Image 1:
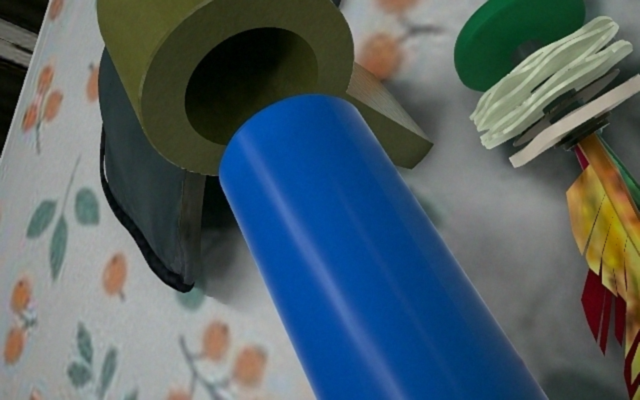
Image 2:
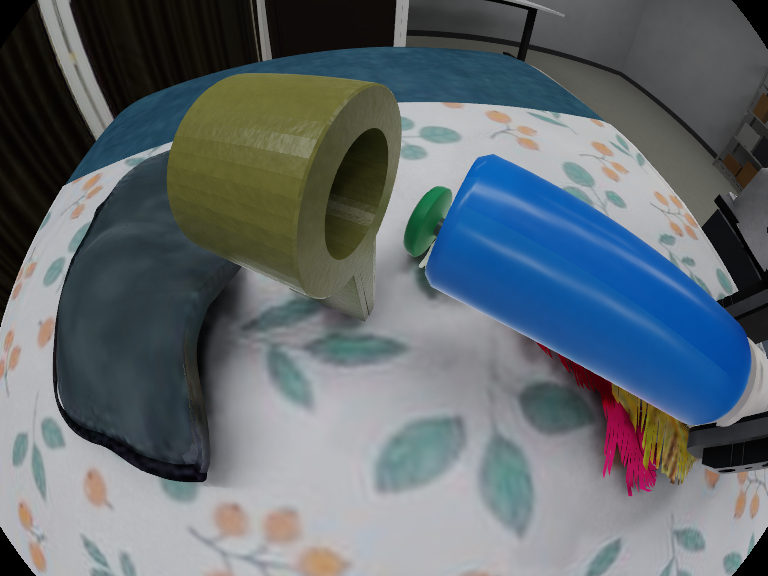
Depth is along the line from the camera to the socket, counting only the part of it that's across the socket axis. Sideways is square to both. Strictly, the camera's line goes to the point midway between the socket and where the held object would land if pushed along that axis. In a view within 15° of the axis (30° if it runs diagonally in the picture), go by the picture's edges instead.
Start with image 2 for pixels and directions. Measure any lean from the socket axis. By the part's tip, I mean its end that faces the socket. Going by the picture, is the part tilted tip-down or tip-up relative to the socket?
tip-up

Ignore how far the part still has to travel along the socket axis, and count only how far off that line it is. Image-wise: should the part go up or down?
Down

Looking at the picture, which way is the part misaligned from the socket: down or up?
Up

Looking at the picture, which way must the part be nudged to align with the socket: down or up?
Down

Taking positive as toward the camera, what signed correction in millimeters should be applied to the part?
-1.1 mm

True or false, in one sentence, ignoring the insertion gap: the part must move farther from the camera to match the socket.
True, it must move farther from the camera.

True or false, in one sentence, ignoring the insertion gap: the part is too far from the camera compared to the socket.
False, it is not too far from the camera.
